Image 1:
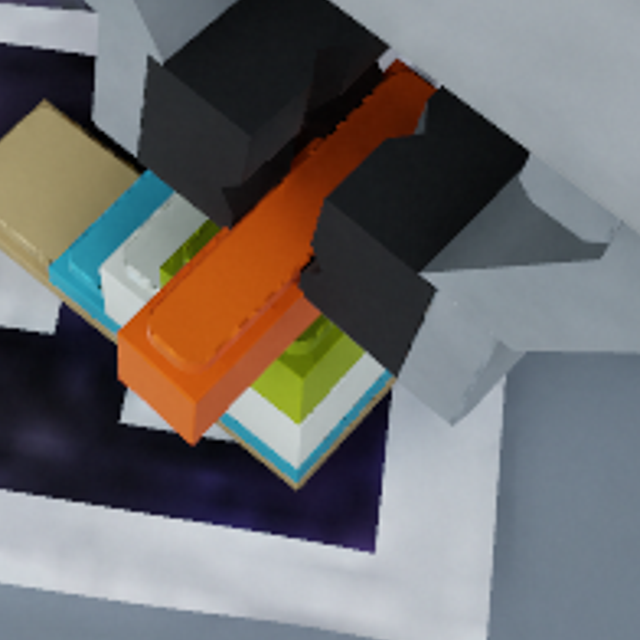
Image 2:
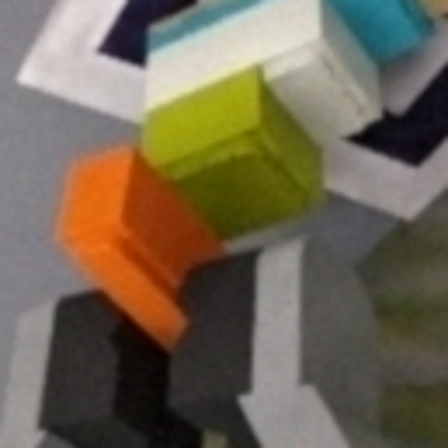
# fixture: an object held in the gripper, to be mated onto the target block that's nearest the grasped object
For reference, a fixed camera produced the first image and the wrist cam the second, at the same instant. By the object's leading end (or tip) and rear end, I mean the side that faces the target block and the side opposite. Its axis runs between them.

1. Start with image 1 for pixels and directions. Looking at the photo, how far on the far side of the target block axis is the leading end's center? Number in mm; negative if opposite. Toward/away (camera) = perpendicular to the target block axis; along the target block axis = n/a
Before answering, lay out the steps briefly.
Image 1: leading end at (292, 273), target block at (289, 248)
Image 2: leading end at (182, 239), target block at (233, 200)
Let g be the gap along the axis, d the offset away from image 1's camera, and s the offset to the right in image 1
s ≈ 0.3 mm
In image 1 it looks -1.9 mm out along the axis: 0.48 g + 0.88 d = -1.9
In image 2 it looks 4.3 mm out along the axis: 0.78 g + 0.24 d + 0.58 s = 4.3
Solving: g = 7.2 mm, d = -6.1 mm
So: -6.1

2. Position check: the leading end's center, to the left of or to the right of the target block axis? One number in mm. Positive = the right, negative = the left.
0.3

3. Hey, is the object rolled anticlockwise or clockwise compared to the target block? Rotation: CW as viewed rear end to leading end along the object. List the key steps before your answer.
Across its leading end, its midline runs from (255, 241) to (329, 305)
Matched to the target block, that would run from (254, 242) to (330, 304)
So it's rolled about 2° clockwise
So: Clockwise

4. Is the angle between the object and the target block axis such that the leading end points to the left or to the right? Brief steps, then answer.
Leading end at (292, 273)
10 mm back along its center line: (301, 219)
If it were straight, that would be at (295, 209)
The difference has a component of 6.6 px to the right
At about 13.59 px/mm, that's 6.6 / 13.59 = 0.5 mm
Its rear end leans asin(0.5 / 10) = 3° that way, so its leading end points to the left
So: Left

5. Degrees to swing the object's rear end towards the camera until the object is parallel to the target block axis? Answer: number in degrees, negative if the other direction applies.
-4

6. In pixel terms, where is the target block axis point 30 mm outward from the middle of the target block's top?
(299, 43)

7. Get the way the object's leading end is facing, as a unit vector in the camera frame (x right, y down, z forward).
[0.06, 0.50, 0.86]

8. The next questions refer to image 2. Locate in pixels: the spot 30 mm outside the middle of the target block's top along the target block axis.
(232, 435)

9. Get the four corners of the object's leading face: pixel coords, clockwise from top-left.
(72, 163), (134, 144), (279, 306), (221, 318)

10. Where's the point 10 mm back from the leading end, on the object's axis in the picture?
(170, 315)

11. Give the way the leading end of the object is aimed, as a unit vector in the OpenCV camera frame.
[0.15, -0.80, 0.59]

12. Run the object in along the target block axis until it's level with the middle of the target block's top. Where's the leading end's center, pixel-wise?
(184, 189)

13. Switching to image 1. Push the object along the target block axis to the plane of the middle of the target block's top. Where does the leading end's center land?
(289, 313)

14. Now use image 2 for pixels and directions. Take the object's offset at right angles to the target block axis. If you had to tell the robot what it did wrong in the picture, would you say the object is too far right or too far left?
I'd say it's too far left.

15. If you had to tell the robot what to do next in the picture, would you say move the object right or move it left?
I'd say move it right.

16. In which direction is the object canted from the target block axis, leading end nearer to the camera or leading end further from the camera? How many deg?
Nearer, 1°
